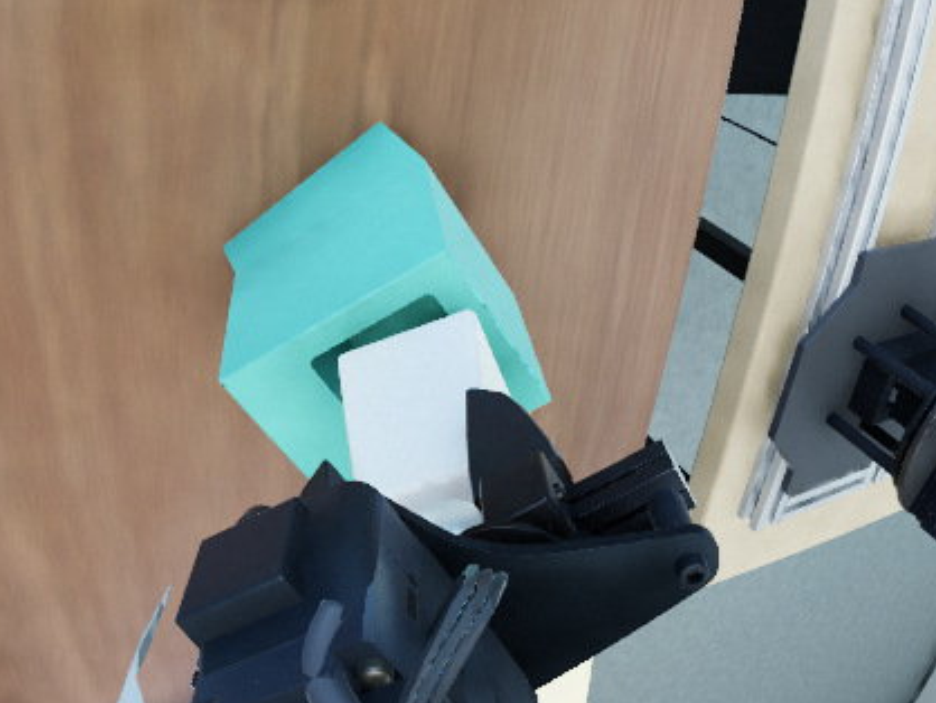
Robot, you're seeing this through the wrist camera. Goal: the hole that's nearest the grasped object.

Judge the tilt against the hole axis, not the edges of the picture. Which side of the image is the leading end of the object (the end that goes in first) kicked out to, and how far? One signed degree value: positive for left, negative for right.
-2.2°
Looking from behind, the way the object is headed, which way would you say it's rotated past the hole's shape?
Clockwise.
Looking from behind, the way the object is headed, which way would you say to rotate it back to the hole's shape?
Counterclockwise.
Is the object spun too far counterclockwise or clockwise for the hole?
Clockwise
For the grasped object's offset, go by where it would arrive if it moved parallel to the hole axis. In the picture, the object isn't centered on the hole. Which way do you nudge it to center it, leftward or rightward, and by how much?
Leftward, 5.6 mm
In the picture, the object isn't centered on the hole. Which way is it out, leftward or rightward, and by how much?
Rightward, 5.6 mm
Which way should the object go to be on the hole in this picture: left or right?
left
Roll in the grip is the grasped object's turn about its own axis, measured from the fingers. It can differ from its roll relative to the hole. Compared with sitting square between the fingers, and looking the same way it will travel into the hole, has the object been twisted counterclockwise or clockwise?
clockwise
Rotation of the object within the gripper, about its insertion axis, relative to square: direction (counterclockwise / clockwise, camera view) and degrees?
clockwise, 9.0°
